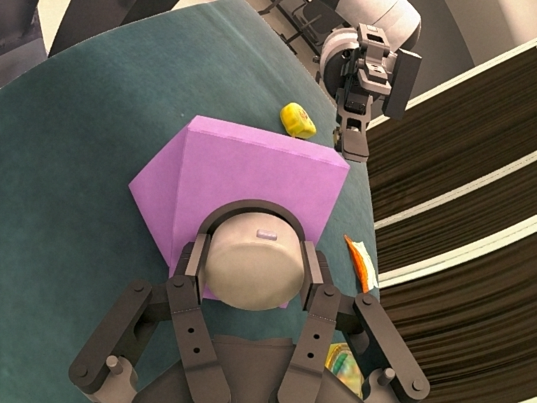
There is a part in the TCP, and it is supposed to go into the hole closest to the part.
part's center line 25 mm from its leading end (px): (254,279)
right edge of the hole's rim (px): (297,244)
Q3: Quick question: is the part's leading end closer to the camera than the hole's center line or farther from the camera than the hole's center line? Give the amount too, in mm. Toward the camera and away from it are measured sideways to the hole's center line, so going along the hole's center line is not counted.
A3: closer, 0.8 mm
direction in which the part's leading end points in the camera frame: [-0.02, -0.50, 0.87]
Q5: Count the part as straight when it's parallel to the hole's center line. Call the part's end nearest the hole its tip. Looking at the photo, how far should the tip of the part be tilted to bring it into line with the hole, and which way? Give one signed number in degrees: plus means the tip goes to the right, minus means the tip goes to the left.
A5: -4°
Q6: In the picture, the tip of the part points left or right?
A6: right
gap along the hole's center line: 3.4 mm
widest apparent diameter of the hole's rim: 94 px
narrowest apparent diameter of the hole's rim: 74 px
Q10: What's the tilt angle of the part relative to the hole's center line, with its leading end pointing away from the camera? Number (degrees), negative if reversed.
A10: -1
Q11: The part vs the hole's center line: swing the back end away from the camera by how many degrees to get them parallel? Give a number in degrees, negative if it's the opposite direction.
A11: -1
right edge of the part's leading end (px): (299,248)
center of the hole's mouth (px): (250,247)
